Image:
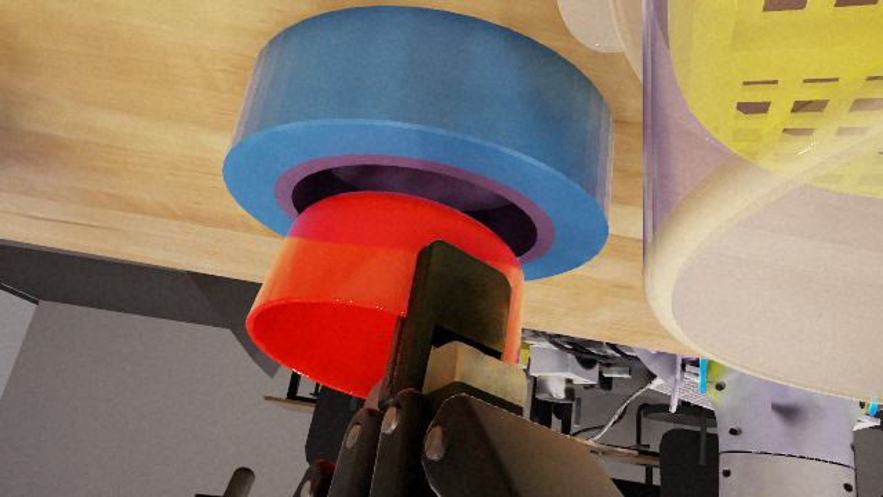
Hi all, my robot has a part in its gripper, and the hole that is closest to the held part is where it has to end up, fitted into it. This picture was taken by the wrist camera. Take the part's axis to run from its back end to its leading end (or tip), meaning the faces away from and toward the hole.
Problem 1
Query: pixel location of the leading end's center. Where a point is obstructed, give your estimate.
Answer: [410, 253]

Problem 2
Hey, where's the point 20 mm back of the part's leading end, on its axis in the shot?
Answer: [393, 314]

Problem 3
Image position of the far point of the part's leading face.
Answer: [400, 298]

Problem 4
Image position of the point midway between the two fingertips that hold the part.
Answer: [457, 271]

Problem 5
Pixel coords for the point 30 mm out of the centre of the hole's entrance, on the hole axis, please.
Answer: [396, 323]

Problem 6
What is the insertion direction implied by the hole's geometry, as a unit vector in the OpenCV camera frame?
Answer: [0.15, -0.93, 0.34]

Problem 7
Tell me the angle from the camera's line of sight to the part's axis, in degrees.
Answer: 61°

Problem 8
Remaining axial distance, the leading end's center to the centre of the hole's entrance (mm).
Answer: 8 mm

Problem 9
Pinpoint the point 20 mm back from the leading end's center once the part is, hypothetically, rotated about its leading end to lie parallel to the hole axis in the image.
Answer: [398, 319]

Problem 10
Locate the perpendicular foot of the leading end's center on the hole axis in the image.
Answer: [409, 250]

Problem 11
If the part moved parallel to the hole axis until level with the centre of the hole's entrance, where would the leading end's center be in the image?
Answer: [414, 228]

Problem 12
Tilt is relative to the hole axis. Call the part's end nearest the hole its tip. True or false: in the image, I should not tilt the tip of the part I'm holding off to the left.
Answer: False

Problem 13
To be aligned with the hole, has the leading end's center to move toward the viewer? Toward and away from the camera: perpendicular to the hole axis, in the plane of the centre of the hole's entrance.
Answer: yes

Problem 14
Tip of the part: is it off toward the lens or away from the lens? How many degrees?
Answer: Away from the lens, 10°

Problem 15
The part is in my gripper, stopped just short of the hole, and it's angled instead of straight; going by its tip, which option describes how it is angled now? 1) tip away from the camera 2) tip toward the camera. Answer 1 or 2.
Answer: 1
